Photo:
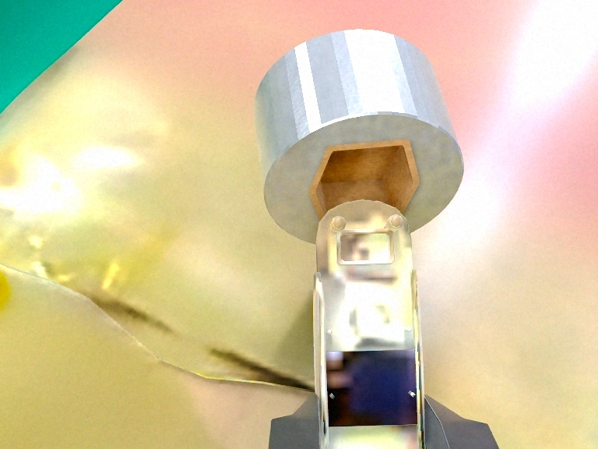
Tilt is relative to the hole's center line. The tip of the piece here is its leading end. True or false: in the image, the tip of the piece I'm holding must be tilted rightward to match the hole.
False
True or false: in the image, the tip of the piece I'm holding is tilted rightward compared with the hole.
True
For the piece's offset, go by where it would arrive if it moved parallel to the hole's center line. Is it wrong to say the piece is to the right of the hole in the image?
Yes
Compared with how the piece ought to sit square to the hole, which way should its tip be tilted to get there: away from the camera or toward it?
Away from the camera
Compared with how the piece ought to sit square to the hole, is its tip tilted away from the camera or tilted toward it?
Toward it
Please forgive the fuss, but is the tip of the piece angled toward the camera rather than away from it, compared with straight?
Yes
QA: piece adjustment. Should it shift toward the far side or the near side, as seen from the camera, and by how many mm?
Near side, 1.2 mm
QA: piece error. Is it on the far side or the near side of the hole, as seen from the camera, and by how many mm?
Far side, 1.2 mm
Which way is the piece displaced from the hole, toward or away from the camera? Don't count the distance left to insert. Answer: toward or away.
away
